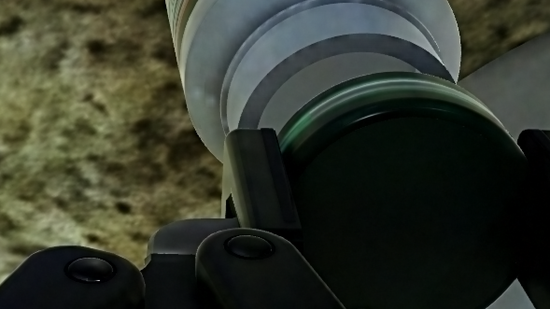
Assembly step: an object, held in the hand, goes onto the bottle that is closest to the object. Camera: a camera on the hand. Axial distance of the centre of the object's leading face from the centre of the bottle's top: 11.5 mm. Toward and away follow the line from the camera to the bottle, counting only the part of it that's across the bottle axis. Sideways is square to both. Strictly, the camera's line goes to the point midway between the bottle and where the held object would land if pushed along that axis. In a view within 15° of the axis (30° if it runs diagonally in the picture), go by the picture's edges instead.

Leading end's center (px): (385, 189)
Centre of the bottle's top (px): (349, 136)
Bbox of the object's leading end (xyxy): [259, 70, 514, 297]
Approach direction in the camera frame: [-0.03, -0.53, 0.85]
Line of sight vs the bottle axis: 34 degrees
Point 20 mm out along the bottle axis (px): (379, 204)
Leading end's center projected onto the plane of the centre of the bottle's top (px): (368, 151)
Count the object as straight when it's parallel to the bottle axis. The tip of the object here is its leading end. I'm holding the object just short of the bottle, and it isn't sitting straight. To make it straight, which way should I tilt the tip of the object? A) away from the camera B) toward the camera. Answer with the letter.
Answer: B
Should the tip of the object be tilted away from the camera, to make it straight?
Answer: No
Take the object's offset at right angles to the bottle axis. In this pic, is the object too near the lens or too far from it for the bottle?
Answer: Too far
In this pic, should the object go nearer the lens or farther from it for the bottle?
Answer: Nearer
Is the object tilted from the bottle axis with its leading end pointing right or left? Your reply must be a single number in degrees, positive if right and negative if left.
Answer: 0
